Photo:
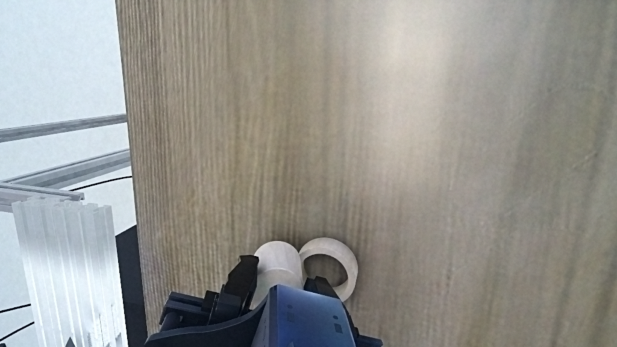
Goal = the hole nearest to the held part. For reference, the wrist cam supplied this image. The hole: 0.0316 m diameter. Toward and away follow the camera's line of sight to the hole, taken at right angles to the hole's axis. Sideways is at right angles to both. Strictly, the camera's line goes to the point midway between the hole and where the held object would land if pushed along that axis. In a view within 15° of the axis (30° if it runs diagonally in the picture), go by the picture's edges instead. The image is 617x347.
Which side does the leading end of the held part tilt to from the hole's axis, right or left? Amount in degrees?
18 deg left

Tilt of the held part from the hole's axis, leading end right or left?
left

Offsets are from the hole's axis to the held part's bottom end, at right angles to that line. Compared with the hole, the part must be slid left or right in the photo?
Right

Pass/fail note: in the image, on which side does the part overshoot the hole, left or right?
Left
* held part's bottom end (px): (276, 262)
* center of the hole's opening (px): (322, 277)
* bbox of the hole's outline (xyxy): [298, 254, 348, 300]
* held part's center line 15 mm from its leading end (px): (276, 276)
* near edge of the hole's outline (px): (333, 257)
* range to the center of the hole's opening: 23.5 cm
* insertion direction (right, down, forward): [0.24, -0.25, 0.94]
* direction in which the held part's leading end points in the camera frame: [-0.09, -0.29, 0.95]
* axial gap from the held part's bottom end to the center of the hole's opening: 9.9 mm
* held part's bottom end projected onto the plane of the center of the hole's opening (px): (281, 254)
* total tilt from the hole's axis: 19 deg
